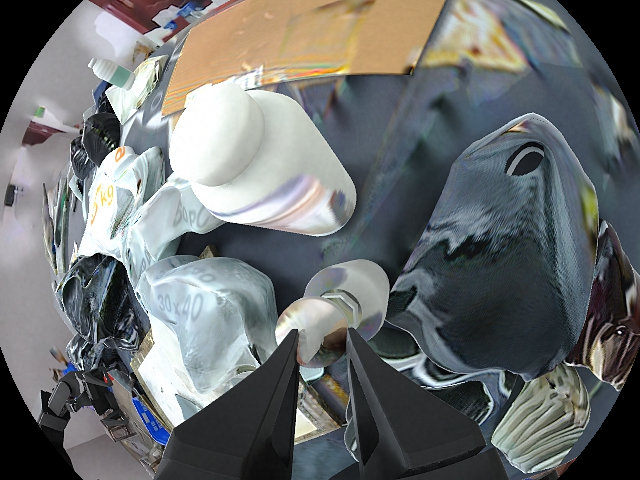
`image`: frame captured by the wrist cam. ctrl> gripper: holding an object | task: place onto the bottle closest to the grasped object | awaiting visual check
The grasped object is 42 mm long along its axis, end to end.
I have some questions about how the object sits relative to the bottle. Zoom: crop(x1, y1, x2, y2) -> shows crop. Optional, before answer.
crop(200, 250, 380, 430)
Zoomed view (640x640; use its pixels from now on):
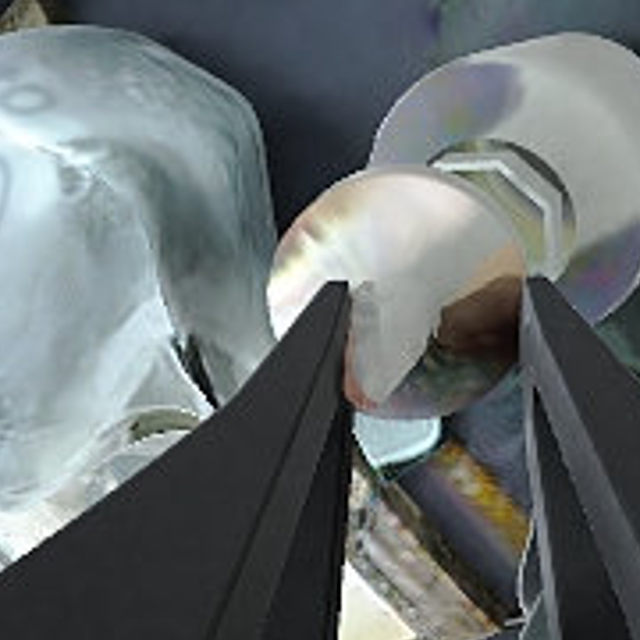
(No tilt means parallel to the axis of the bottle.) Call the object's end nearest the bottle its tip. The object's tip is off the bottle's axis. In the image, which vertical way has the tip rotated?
Down
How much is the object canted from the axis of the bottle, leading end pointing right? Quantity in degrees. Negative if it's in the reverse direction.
-13
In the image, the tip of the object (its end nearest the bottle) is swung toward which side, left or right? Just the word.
left
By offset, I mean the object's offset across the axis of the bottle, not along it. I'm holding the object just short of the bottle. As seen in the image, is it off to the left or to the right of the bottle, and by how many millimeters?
To the left, 3.9 mm
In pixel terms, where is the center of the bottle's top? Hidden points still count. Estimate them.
(473, 240)
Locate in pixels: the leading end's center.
(407, 278)
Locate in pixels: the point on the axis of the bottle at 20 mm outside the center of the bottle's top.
(440, 275)
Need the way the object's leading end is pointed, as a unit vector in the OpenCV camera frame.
[0.09, 0.07, 0.99]
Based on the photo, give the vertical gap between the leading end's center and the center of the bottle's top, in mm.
25.0 mm
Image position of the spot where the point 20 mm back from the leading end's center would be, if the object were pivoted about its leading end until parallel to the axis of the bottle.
(357, 324)
